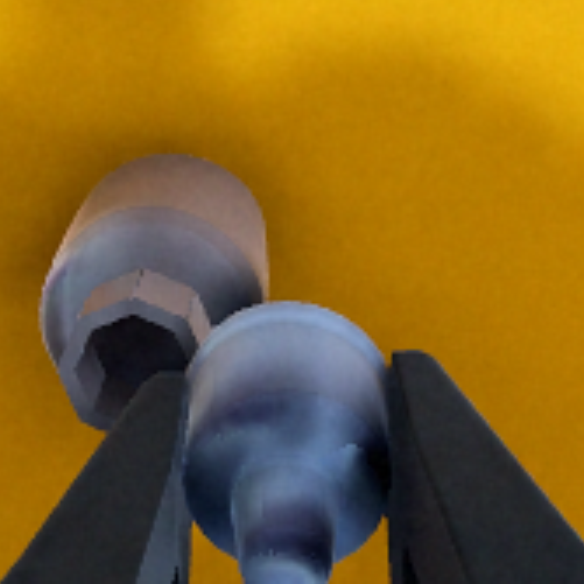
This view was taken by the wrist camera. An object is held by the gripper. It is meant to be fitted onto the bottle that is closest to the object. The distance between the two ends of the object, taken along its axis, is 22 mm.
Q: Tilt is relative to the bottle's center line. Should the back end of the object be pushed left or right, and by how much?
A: Left, 2°
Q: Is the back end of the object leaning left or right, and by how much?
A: Right, 2°
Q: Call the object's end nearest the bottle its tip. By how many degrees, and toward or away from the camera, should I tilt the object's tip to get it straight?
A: 12 degrees, away from the camera.
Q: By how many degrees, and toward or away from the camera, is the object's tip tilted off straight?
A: 12 degrees, toward the camera.
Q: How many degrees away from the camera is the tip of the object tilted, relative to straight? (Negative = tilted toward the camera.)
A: -12°
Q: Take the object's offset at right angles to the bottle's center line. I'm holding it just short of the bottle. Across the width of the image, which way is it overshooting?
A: To the right.
